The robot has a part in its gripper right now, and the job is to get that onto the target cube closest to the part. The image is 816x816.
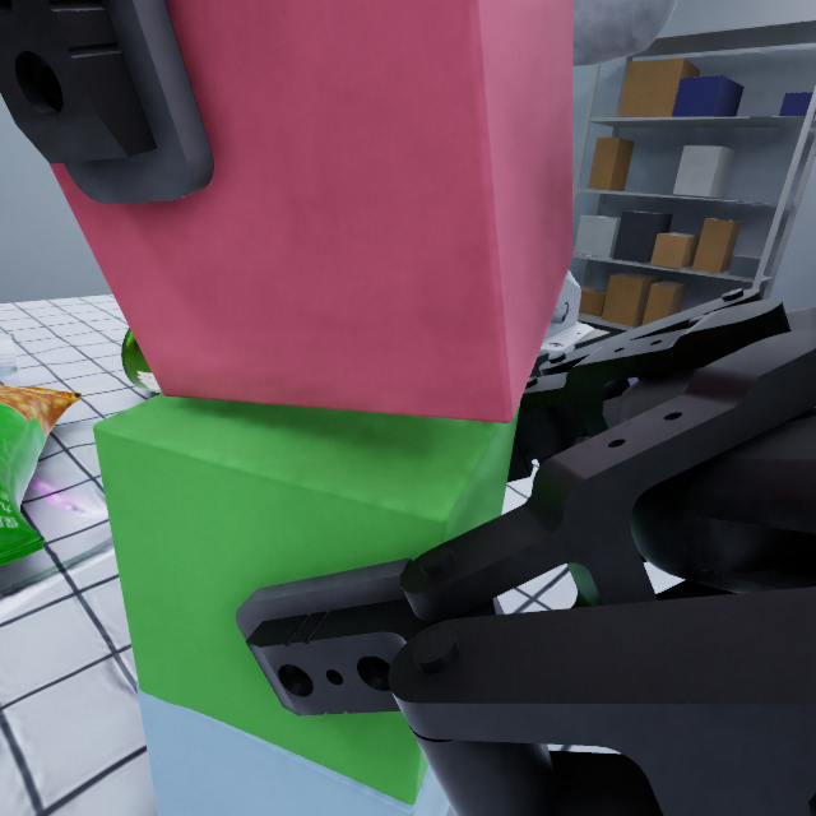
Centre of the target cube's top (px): (344, 395)
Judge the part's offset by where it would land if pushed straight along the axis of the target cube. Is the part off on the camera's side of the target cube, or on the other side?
the other side
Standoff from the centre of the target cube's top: 16 mm
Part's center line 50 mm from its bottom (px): (333, 56)
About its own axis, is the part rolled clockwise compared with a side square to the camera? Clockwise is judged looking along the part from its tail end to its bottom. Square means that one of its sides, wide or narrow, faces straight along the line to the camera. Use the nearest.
Yes
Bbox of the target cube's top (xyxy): [86, 335, 525, 519]
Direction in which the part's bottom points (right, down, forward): [0.18, 0.82, 0.54]
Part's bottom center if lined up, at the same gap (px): (346, 324)
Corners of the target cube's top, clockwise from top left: (86, 422), (294, 335), (525, 376), (446, 519)
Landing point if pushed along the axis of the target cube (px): (385, 389)
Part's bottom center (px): (389, 320)
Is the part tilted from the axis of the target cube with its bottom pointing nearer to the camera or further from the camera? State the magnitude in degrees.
Further, 10.1 degrees
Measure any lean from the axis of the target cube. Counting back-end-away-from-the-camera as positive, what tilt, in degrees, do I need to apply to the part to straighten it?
10.1 degrees
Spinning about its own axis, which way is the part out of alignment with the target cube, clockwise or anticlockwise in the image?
It's out clockwise.
